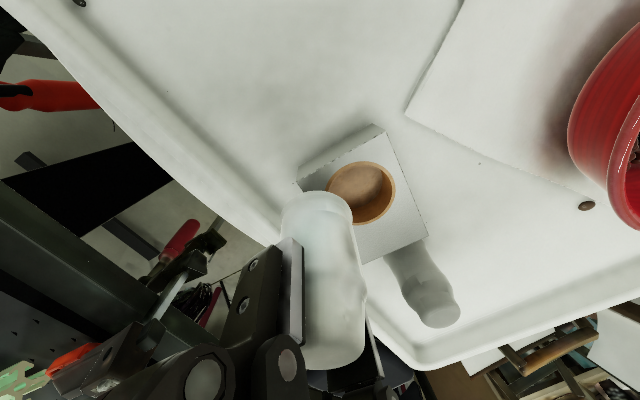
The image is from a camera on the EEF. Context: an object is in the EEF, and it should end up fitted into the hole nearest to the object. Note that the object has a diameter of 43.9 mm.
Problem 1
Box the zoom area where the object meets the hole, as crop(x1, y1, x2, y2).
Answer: crop(160, 60, 500, 400)
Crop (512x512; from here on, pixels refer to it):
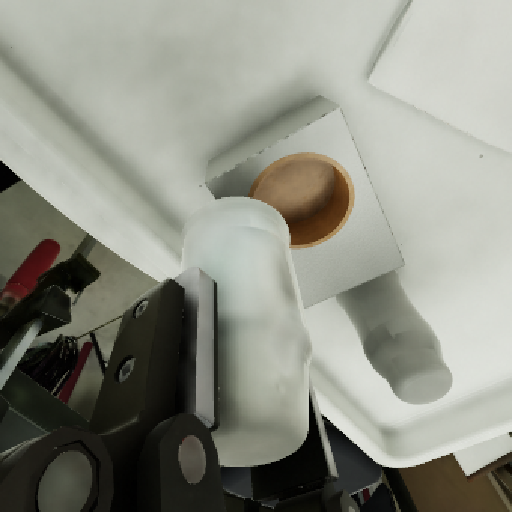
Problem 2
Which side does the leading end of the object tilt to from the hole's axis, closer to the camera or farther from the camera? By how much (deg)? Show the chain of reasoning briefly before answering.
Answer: If it were straight, the object would be seen about 33° from end-on
It's seen about 40° from end-on
Its rear end leans 40 - 33 = 7° farther from the camera, so its leading end points closer to the camera
Final answer: Closer, 7°
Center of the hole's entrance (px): [300, 204]
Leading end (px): [235, 240]
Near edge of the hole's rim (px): [292, 159]
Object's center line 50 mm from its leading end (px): [242, 358]
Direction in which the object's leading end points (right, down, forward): [-0.05, -0.57, 0.82]
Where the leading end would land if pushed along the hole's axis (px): [234, 218]
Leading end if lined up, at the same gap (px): [310, 225]
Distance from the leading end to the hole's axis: 31.2 mm
